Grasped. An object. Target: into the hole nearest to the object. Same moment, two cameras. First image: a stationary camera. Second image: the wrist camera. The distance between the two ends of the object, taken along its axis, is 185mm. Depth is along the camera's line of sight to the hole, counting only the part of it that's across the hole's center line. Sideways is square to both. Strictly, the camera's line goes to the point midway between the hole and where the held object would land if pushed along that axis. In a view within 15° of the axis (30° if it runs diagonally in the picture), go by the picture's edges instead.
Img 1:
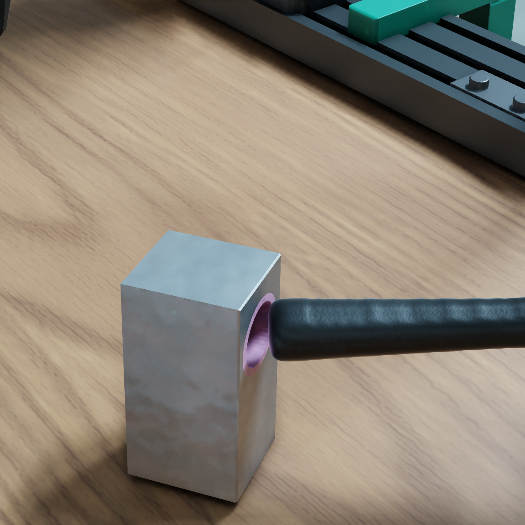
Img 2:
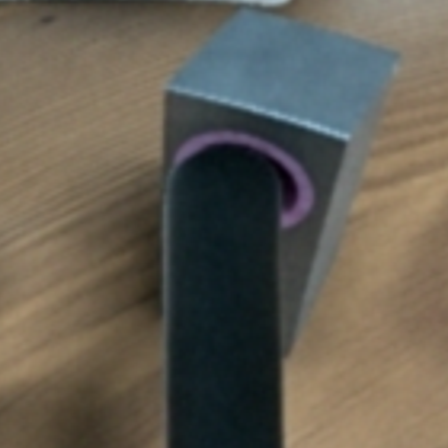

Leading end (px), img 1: [268, 330]
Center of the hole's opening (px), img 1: [259, 334]
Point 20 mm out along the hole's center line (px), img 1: [327, 349]
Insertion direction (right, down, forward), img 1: [-0.94, -0.20, 0.29]
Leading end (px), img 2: [223, 173]
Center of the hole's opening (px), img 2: [242, 182]
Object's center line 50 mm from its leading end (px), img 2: [222, 393]
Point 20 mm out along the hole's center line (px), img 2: [197, 250]
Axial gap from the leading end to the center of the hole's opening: 3 mm
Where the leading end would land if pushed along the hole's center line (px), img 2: [230, 163]
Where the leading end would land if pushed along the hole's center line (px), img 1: [256, 327]

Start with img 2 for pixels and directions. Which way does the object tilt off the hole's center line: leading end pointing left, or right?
Left

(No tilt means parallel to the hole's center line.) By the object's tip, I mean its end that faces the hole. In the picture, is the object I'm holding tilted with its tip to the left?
Yes

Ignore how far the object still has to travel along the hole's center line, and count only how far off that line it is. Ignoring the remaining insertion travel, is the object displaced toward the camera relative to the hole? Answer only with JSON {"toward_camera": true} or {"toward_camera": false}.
{"toward_camera": true}

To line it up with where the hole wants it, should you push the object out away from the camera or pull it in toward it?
Push out

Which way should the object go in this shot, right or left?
It should go right.

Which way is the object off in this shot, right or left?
It's off to the left.
